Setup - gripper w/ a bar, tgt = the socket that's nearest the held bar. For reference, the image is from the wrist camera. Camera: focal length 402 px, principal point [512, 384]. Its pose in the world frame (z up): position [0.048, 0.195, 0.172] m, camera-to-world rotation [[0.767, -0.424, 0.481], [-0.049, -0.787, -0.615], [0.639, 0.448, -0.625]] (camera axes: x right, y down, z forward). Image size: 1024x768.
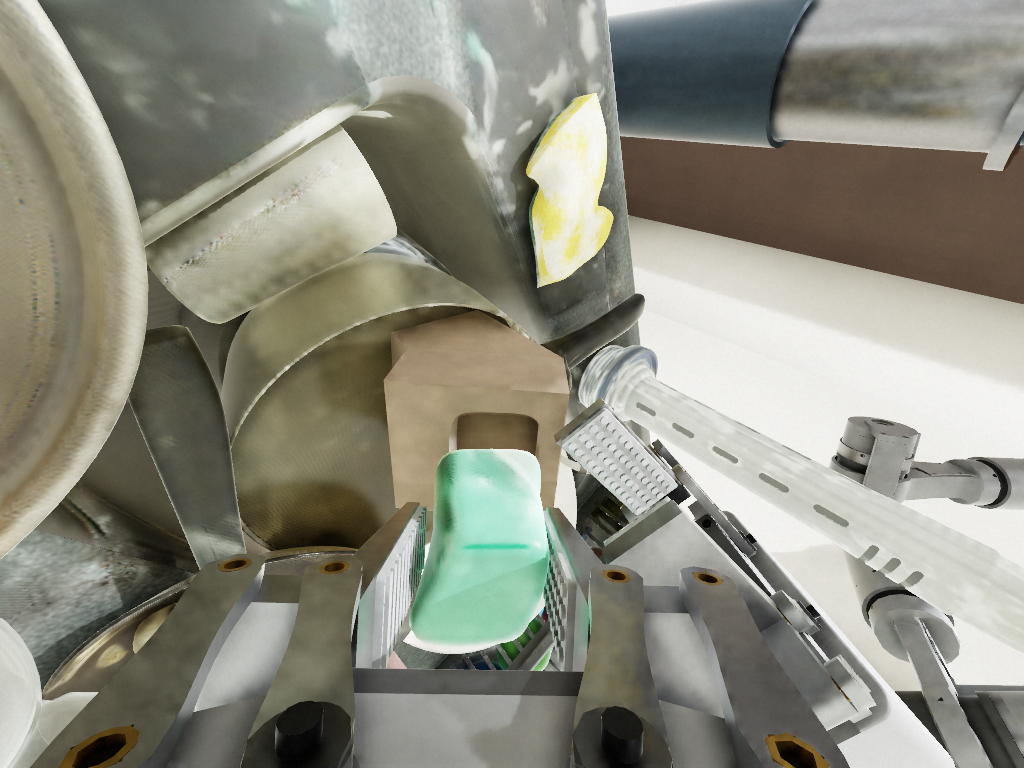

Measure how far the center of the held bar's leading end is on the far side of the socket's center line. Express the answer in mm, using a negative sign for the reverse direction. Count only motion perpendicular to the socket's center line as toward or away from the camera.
-2
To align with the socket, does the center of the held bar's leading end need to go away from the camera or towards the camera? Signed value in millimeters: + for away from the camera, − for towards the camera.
2
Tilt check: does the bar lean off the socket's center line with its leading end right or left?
Left
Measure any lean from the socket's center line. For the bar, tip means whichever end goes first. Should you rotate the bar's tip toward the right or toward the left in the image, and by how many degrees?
Toward the right, 3°
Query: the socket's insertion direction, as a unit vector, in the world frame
[0.66, -0.20, -0.73]
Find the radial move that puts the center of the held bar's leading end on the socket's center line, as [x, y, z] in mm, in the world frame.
[-0.3, -1.7, 0.2]
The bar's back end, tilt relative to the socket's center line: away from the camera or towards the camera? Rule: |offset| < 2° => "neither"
Towards
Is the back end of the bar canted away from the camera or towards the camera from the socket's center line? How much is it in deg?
4° towards
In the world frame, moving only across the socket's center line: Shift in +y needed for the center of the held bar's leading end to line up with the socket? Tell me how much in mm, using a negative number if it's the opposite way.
-2
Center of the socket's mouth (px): [493, 457]
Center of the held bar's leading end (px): [486, 499]
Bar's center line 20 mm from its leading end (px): [483, 538]
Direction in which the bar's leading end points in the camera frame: [-0.01, -0.39, 0.92]
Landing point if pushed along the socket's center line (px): [493, 454]
